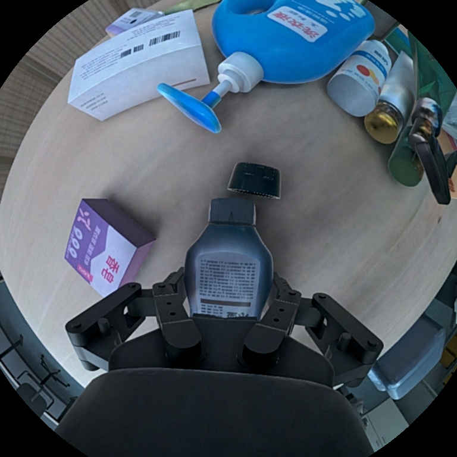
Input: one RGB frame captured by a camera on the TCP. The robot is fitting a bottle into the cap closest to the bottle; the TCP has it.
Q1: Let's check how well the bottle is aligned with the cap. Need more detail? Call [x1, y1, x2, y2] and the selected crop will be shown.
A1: [130, 150, 350, 370]
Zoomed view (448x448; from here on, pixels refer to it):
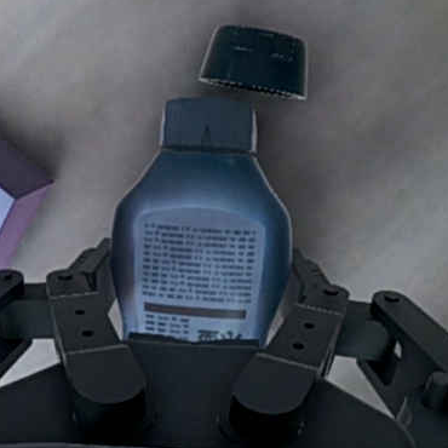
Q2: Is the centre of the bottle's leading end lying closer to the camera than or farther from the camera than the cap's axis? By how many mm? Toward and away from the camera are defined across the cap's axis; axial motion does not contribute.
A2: Can't tell exactly from this view: somewhere between 11.0 mm closer and 16.0 mm farther. A closer look or another angle would help.
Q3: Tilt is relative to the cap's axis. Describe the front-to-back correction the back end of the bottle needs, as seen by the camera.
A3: Leaning away from the camera
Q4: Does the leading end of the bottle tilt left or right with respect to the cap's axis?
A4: left
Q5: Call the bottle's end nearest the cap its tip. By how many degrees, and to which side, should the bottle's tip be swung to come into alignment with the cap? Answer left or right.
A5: 7 degrees, right
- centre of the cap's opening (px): [251, 88]
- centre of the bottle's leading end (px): [209, 106]
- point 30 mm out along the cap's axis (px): [237, 168]
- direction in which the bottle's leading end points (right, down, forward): [0.06, -1.00, 0.05]
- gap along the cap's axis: 9.2 mm
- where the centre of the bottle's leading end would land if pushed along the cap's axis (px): [214, 82]
